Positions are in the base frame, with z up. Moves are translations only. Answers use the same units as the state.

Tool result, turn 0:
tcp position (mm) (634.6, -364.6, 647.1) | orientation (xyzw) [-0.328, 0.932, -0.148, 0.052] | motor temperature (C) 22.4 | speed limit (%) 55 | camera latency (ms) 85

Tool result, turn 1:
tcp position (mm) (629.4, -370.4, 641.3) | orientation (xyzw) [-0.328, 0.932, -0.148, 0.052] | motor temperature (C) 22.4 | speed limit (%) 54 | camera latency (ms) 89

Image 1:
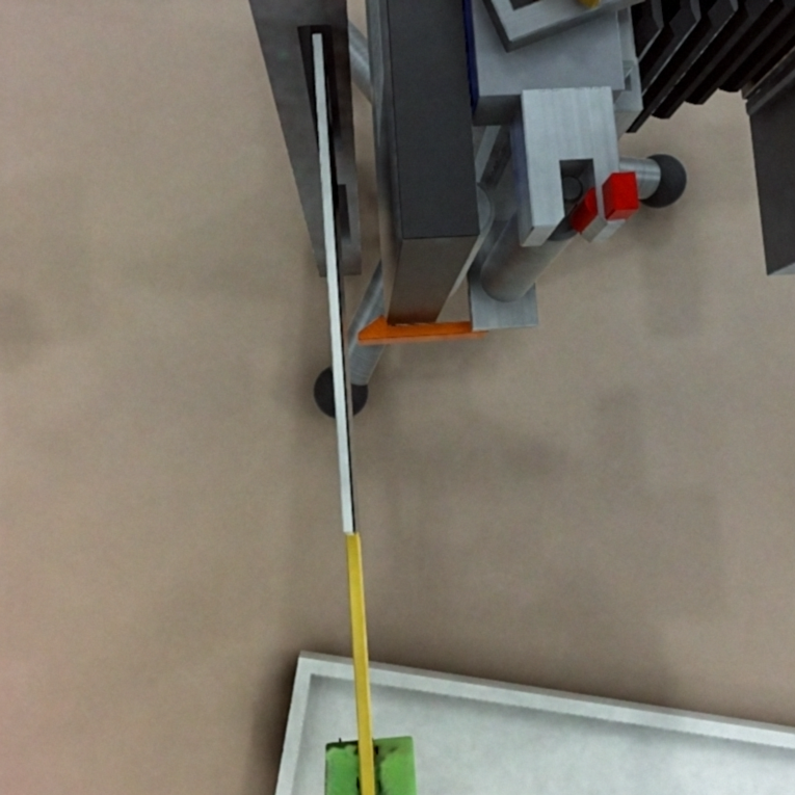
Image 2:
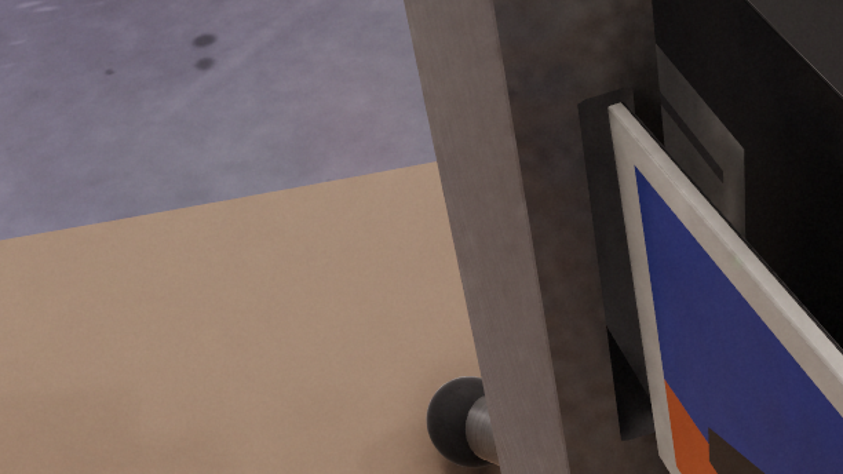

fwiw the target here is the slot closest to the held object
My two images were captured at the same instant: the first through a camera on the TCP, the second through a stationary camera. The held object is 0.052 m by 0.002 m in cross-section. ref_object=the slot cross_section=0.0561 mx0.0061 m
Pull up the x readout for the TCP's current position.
629.4
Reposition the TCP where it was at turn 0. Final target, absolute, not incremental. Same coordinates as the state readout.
(634.6, -364.6, 647.1)
